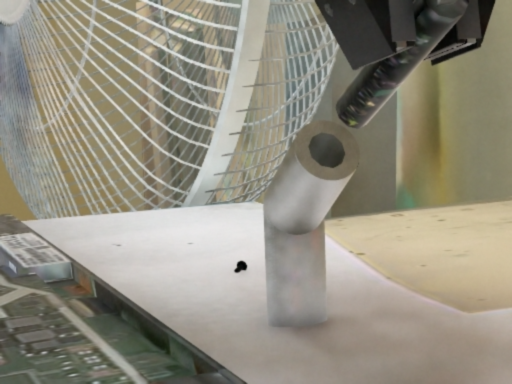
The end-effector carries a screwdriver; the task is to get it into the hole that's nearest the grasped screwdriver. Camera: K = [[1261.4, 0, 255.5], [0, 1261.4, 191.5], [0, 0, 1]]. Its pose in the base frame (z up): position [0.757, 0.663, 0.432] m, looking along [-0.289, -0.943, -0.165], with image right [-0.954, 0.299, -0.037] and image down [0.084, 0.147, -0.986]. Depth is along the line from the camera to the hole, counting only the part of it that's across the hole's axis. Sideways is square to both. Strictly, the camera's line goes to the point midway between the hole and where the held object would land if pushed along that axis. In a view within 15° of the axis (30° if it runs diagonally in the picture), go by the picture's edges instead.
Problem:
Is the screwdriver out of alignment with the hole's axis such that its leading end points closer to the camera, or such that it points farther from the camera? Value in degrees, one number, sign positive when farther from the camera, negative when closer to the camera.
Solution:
5.4
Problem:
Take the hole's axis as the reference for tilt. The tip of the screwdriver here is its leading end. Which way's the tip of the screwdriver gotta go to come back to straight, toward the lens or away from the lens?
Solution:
Toward
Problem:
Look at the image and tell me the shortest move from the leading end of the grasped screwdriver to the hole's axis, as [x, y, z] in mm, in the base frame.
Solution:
[0.7, 0.1, -0.2]
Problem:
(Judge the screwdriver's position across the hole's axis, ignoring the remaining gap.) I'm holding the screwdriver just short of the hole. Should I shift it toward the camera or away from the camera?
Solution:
I should shift it toward the camera.
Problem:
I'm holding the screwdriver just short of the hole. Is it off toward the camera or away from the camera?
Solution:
It's off away from the camera.
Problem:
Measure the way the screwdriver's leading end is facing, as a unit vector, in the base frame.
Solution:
[0.00, -0.89, -0.46]
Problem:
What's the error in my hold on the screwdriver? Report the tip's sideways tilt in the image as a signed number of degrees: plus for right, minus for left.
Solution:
-4.2°
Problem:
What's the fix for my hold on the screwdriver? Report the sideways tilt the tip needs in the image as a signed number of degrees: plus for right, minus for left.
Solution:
4.2°
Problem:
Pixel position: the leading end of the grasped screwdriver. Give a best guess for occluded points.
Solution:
(352, 111)
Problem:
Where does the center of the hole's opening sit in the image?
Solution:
(327, 150)
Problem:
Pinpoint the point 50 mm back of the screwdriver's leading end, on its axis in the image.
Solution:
(416, 34)
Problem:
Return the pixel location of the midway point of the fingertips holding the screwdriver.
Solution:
(413, 44)
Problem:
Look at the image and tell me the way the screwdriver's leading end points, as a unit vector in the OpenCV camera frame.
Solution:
[-0.24, 0.32, 0.92]
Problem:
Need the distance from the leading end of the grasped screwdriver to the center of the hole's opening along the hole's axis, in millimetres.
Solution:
23 mm
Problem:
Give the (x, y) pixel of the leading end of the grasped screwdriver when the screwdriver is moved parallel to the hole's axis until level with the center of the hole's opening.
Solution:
(329, 149)
